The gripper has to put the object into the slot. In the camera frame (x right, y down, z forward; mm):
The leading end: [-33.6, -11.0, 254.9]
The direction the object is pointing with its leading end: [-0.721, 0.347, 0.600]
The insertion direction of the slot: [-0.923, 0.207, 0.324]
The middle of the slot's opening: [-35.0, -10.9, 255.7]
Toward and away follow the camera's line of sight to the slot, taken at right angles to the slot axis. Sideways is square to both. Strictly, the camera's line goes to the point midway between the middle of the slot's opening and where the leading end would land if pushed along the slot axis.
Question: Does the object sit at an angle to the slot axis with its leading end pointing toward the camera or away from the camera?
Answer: Away

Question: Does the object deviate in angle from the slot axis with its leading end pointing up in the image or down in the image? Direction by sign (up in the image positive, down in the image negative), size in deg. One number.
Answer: -12

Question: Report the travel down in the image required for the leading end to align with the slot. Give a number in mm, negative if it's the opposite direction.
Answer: -0.2
